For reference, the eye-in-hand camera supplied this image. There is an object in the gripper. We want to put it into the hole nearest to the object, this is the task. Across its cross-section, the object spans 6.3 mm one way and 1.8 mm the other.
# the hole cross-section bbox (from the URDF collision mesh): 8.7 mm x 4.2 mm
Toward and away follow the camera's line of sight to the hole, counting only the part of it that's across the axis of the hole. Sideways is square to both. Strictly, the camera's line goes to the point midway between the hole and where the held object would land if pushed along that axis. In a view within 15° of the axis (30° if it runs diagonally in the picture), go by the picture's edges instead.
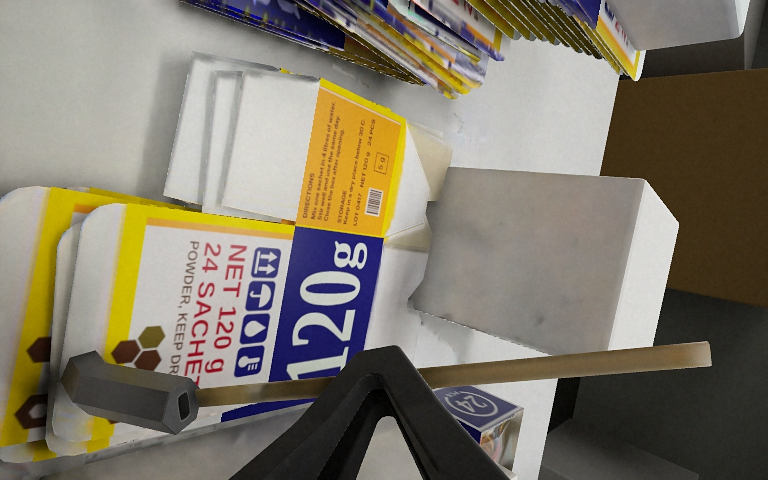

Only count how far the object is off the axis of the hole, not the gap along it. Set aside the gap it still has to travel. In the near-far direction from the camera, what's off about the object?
It's too far from the camera.
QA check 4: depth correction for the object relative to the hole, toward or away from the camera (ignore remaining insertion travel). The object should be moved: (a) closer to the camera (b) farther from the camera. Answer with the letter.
a
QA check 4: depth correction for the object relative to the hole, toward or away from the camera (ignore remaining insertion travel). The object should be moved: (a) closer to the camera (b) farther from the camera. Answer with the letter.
a
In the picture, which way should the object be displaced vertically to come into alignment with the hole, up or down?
Down
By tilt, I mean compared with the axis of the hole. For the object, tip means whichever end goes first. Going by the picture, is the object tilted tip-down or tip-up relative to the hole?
tip-down
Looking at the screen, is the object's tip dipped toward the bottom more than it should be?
Yes
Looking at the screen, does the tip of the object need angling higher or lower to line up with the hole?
Higher
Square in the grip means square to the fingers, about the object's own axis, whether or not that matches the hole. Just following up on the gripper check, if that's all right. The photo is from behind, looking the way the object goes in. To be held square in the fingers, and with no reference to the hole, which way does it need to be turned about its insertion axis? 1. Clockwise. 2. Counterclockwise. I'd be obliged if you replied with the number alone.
2
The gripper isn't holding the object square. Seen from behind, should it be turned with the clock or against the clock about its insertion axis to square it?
It should be turned against the clock.
